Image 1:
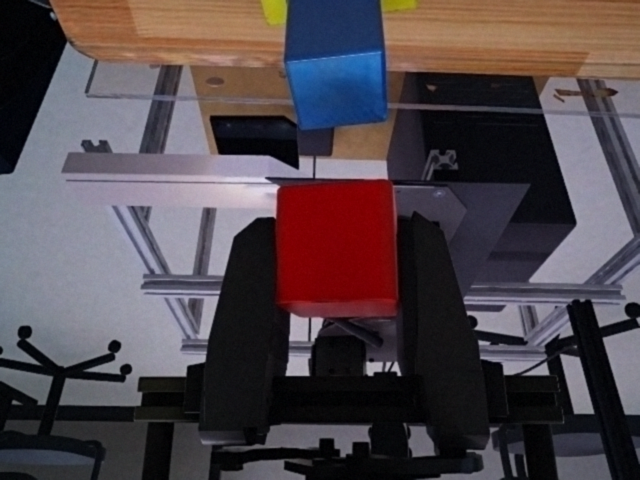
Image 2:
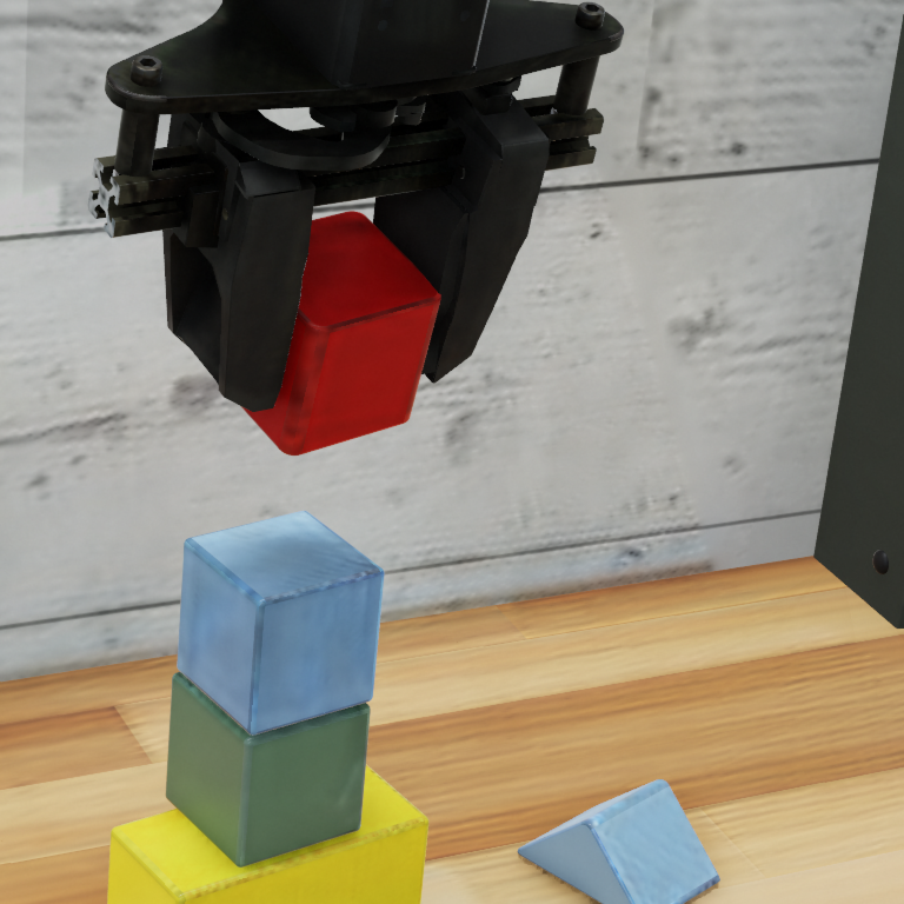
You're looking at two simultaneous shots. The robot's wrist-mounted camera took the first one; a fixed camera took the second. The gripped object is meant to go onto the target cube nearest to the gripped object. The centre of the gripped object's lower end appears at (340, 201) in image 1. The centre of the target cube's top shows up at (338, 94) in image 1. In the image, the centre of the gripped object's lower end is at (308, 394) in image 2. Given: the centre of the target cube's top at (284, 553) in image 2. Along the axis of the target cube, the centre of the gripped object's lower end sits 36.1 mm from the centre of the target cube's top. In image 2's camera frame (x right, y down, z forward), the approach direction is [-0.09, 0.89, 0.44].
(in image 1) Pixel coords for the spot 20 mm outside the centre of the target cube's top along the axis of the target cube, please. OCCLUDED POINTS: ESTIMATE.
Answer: (339, 144)
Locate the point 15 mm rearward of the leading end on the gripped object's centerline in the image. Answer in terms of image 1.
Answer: (341, 254)
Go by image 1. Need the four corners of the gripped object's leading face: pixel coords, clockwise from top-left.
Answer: (274, 185), (392, 176), (397, 214), (300, 220)
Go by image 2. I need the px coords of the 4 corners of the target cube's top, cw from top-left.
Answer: (180, 536), (307, 506), (388, 569), (259, 602)
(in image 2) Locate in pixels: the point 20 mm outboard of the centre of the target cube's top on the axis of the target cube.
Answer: (291, 460)
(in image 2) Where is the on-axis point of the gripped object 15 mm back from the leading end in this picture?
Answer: (323, 331)
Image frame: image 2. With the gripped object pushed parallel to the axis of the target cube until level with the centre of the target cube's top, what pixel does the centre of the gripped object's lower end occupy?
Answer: (296, 564)
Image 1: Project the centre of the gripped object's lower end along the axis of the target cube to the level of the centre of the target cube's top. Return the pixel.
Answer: (339, 106)
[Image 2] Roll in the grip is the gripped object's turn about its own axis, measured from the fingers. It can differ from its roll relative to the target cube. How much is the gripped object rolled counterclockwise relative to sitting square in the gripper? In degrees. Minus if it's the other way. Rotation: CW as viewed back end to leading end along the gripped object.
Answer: 6
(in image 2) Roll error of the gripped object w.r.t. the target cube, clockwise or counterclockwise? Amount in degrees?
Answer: counterclockwise, 3°
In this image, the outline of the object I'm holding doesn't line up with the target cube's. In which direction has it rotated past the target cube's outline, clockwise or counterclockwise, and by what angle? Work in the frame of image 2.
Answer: Counterclockwise, 3°.
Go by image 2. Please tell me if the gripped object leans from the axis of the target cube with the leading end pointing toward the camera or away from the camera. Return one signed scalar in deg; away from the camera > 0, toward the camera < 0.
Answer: 13
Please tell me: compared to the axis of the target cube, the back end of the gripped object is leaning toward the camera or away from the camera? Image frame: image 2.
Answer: toward
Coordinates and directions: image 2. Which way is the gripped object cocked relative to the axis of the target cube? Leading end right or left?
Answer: left
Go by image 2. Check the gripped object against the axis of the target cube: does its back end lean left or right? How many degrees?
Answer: right, 7°
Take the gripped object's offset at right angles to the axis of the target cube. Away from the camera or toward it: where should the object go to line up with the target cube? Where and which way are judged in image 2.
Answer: Away from it
